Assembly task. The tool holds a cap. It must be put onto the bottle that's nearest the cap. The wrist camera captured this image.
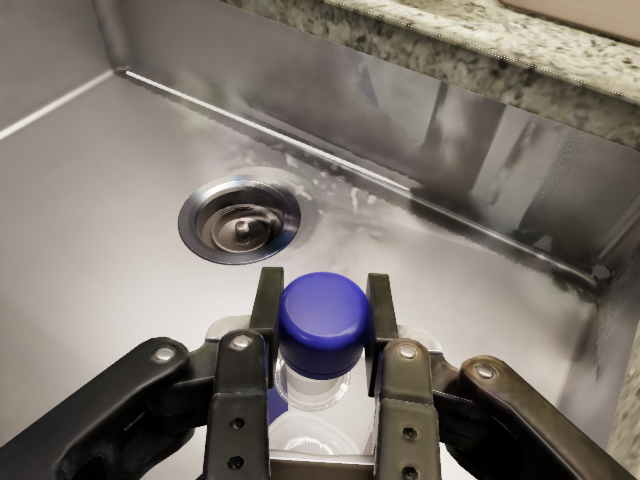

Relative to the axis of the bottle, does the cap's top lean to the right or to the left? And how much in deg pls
right, 1°
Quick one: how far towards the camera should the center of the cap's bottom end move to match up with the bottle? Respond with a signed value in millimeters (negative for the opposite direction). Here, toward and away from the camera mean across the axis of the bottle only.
-0.3
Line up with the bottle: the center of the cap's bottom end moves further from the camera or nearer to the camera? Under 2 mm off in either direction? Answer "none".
none
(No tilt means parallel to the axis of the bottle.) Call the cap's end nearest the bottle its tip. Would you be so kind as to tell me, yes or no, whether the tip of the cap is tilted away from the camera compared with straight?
No
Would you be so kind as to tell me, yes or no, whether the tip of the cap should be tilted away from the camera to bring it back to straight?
Yes
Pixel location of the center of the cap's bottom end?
(320, 340)
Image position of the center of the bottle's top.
(313, 348)
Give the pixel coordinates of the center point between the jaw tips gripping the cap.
(323, 293)
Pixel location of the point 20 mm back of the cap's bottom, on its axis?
(323, 307)
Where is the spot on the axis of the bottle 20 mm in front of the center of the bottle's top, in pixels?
(314, 320)
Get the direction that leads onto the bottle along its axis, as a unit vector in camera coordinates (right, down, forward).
[-0.03, 0.64, 0.77]
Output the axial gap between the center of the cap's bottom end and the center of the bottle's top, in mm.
6.6 mm
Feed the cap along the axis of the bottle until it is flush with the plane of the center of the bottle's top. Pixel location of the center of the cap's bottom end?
(320, 349)
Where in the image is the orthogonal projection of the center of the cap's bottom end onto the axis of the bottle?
(313, 339)
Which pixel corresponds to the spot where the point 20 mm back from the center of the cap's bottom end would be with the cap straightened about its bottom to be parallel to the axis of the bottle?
(322, 311)
